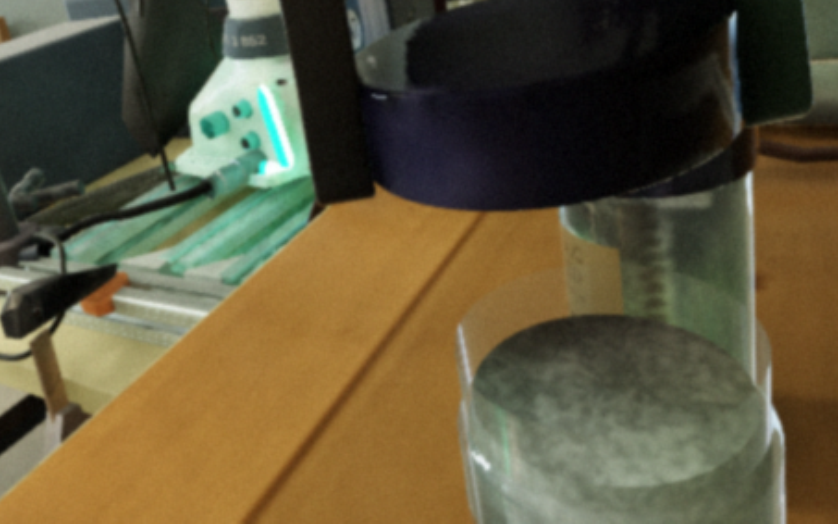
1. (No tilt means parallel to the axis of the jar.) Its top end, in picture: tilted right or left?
left
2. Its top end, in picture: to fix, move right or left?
right
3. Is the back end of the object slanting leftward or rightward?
It slants leftward.
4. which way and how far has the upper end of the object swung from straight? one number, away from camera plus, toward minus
-2°
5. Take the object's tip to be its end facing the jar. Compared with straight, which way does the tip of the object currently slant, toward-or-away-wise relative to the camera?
Away from the camera
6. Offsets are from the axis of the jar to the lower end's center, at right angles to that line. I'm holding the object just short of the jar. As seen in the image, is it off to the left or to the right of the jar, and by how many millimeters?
To the left, 4.8 mm
